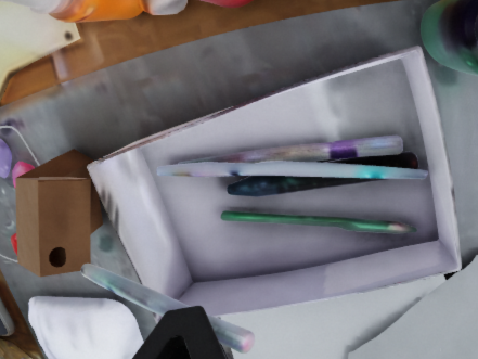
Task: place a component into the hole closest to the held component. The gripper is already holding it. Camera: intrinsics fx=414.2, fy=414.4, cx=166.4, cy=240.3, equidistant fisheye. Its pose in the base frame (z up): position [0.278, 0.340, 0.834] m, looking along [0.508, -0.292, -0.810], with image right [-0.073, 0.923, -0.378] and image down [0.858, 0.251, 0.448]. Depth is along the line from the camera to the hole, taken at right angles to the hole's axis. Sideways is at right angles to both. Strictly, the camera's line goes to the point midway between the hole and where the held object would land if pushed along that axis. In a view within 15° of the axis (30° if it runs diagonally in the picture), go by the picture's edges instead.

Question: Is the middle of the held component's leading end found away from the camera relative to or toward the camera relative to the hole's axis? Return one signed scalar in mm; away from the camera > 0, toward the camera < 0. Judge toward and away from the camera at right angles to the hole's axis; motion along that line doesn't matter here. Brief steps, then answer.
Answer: Leading end at (84, 268), hole at (58, 257)
Gap along the axis ≈ 24.7 mm
Pushed straight in, it lands at (63, 258)
Its miss has a component of 5.1 px away from the camera
Scale that way ≈ 1.62 px/mm
Offset = 5.1 / 1.62 = 3.1 mm
Answer: 3.1
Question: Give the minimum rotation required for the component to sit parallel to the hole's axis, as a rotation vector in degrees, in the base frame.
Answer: [4, -1, 4]
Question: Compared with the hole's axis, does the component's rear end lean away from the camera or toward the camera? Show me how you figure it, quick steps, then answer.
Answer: Leading end at (84, 268)
50 mm back along its center line: (152, 300)
If it were straight, that would be at (145, 296)
The difference has a component of 8.6 px away from the camera
At about 1.87 px/mm, that's 8.6 / 1.87 = 4.6 mm
Its rear end leans asin(4.6 / 50) = 5° that way, so its leading end points toward the camera
Answer: away
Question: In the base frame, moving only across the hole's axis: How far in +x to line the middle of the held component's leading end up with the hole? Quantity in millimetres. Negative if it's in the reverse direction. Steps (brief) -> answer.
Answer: Move down in the image ≈ 0.3 mm, along [0.73, -0.10, 0.67]
Move away from the camera ≈ -3.1 mm, along [0.62, 0.52, -0.59]
x: 0.3 × 0.73 + -3.1 × 0.62 = -1.7 mm
Answer: -1.7
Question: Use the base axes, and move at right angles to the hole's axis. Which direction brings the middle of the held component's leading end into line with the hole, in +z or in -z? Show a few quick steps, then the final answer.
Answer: Move down in the image ≈ 0.3 mm, along [0.73, -0.10, 0.67]
Move away from the camera ≈ -3.1 mm, along [0.62, 0.52, -0.59]
z: 0.3 × 0.67 + -3.1 × -0.59 = 2.0 mm
Answer: +z
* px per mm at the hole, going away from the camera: 1.6
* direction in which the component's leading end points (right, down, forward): [-0.69, -0.21, 0.69]
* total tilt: 5°
